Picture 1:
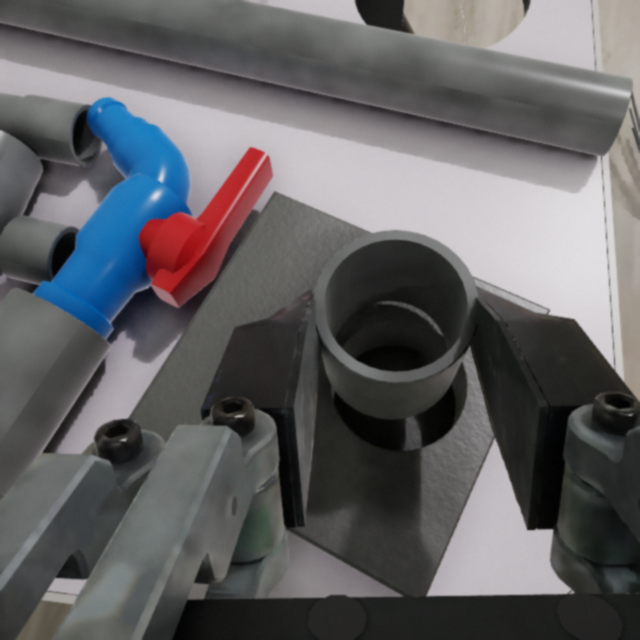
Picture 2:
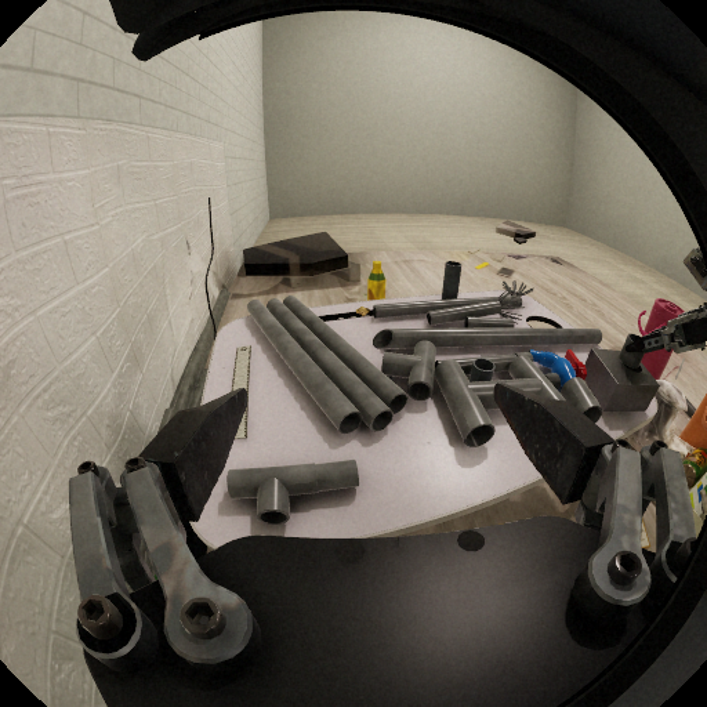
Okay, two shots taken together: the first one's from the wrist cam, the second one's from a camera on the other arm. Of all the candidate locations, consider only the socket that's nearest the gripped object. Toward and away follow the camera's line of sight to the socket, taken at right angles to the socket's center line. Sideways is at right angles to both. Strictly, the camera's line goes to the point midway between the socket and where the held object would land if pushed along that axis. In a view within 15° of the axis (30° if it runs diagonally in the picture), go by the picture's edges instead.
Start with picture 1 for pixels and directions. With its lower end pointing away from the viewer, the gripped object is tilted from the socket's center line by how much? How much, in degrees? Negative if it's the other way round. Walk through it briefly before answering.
Lower end at (389,353)
30 mm back along its center line: (394,308)
If it were straight, that would be at (396,305)
The difference has a component of 3.0 px toward the viewer
At about 4.54 px/mm, that's 3.0 / 4.54 = 0.7 mm
Its top leans asin(0.7 / 30) = 1° that way, so its lower end points away from the viewer
=> +1
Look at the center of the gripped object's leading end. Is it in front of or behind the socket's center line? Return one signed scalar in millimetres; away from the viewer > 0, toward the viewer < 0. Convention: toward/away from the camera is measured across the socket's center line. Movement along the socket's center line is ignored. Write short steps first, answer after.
Picture 1: lower end at (389,353), socket at (398,382)
Picture 2: lower end at (628,360), socket at (632,365)
Let g be the gap along the axis, d the offset away from picture 1's camera, and s the offset to the right in picture 1
s ≈ -3.4 mm
In picture 1 it looks 6.5 mm out along the axis: 0.29 g + 0.96 d + 0.04 s = 6.5
In picture 2 it looks 2.4 mm out along the axis: 0.92 g + 0.18 d + 0.35 s = 2.4
Solving: g = 2.7 mm, d = 6.1 mm
=> +6.1
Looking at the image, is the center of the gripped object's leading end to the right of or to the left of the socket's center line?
Left
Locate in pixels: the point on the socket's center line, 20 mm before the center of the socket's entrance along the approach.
(404,356)
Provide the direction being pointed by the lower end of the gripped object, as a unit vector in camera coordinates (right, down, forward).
[0.07, 0.35, 0.93]
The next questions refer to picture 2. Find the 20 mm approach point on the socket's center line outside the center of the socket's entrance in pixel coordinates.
(637,352)
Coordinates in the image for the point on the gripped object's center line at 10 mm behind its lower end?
(631,354)
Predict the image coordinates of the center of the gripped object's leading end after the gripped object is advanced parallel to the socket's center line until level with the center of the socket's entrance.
(628,362)
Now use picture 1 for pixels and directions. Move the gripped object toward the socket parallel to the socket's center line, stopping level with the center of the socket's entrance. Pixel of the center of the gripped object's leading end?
(389,357)
